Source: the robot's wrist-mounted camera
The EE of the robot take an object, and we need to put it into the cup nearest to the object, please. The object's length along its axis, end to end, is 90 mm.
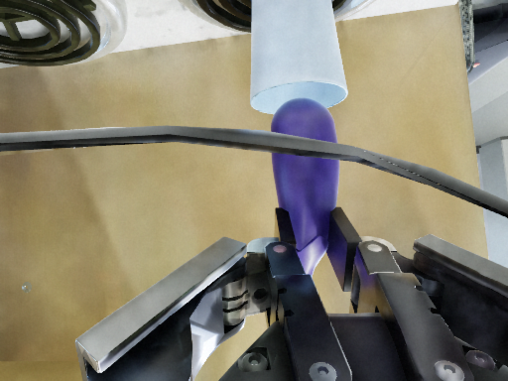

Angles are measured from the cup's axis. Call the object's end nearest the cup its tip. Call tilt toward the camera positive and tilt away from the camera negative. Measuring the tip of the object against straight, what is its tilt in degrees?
+3°
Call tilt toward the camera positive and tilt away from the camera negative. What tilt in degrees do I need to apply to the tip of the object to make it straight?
-3°
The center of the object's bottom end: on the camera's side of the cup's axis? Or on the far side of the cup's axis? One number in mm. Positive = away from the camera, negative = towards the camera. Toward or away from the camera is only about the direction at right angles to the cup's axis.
-10.1
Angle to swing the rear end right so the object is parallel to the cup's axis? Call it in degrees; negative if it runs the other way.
0
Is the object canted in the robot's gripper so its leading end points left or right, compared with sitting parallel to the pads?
Left
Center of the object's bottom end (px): (299, 98)
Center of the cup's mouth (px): (298, 100)
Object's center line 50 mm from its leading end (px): (307, 203)
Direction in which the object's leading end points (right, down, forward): [-0.07, -1.00, 0.03]
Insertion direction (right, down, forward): [-0.06, -0.99, 0.09]
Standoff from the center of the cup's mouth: 2.6 mm
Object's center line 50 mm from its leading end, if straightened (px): (307, 203)
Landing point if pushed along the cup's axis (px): (299, 93)
